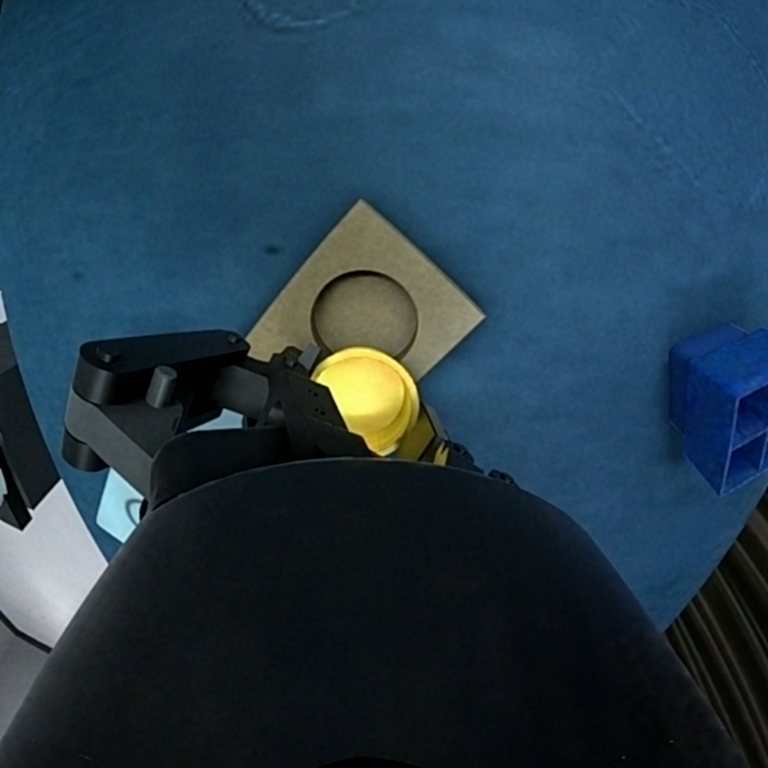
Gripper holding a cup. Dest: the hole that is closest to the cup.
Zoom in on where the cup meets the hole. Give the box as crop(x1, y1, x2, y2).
crop(100, 210, 490, 600)
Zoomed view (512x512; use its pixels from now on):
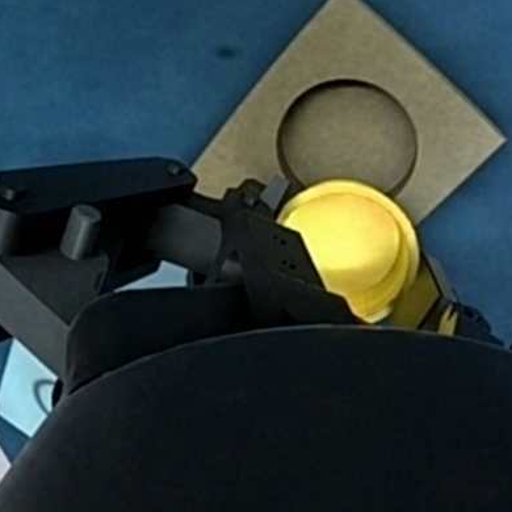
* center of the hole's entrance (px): [346, 149]
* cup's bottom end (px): [341, 240]
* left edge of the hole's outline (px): [276, 134]
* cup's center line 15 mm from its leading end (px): [340, 256]
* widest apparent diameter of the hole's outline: 142 px
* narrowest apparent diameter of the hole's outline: 134 px
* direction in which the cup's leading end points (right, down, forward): [-0.04, -0.30, 0.95]
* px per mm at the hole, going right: 3.1
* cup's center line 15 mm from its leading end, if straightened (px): [337, 262]
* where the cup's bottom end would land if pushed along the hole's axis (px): [343, 229]
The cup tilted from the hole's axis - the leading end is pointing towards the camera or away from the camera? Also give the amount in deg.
away, 9°
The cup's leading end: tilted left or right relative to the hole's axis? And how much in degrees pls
left, 2°
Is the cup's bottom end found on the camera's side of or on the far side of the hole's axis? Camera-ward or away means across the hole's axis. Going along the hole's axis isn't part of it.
far side
